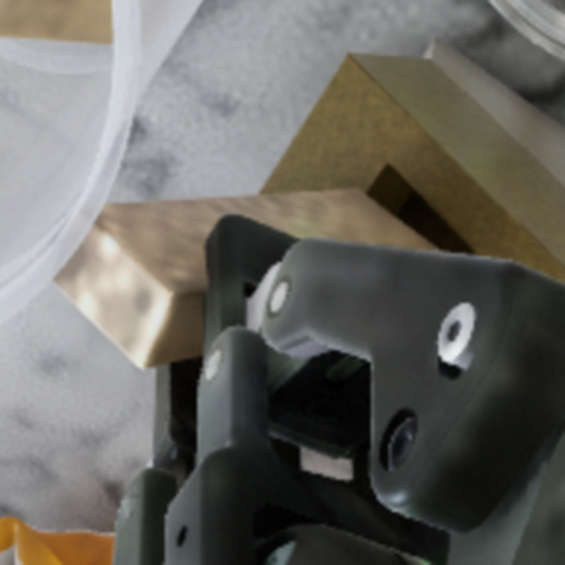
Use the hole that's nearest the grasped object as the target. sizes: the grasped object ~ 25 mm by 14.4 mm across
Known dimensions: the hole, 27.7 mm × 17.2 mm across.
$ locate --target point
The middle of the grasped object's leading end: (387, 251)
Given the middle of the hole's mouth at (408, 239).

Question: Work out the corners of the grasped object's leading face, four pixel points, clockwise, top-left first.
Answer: (357, 187), (449, 255), (417, 317), (329, 247)

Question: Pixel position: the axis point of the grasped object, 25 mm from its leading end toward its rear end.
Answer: (307, 261)

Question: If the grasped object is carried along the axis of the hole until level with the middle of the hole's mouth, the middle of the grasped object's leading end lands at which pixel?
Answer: (400, 249)

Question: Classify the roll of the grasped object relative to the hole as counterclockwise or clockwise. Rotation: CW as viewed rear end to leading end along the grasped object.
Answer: Counterclockwise

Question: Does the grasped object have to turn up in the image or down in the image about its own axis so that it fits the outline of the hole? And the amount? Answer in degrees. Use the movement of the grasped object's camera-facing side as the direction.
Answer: 10 degrees down

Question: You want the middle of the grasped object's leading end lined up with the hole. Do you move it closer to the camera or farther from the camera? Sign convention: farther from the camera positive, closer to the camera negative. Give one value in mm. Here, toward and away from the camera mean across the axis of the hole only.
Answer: -2

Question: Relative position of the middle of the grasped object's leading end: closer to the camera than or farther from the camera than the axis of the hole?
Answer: Farther

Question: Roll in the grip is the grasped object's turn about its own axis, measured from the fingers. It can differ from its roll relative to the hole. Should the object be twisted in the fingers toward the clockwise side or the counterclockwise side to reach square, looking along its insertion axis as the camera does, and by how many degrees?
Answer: the clockwise side, 8 degrees

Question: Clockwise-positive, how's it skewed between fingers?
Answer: -8°

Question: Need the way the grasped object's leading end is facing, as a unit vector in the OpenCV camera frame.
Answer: [0.65, -0.06, 0.76]

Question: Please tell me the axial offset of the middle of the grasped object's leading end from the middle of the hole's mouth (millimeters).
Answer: 5

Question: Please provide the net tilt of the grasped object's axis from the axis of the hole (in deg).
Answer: 0
